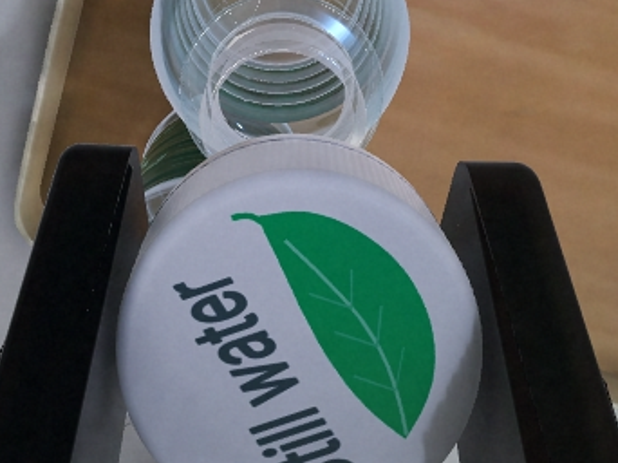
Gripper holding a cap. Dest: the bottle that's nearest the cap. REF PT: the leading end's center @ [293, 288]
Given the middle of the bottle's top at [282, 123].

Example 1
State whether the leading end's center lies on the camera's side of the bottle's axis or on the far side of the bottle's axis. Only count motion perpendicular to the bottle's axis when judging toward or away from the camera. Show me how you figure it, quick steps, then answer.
Leading end at [293, 288], bottle at [282, 123]
Gap along the axis ≈ 36.8 mm
Pushed straight on, it lands at [287, 160]
Its miss has a component of 37.4 px away from the camera
Scale that way ≈ 6.29 px/mm
Offset = 37.4 / 6.29 = 5.9 mm
Answer: Far side
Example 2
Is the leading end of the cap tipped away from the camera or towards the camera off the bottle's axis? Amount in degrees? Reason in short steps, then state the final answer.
If it were straight, the cap would be seen about 30° from end-on
It's seen about 21° from end-on
Its back end leans 30 - 21 = 9° towards the camera, so its leading end points away from the camera
Answer: Away, 9°
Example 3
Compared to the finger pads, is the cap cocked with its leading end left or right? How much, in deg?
Left, 1°
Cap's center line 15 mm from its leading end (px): [299, 354]
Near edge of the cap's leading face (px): [286, 132]
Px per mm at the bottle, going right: 6.6
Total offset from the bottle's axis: 6.0 mm
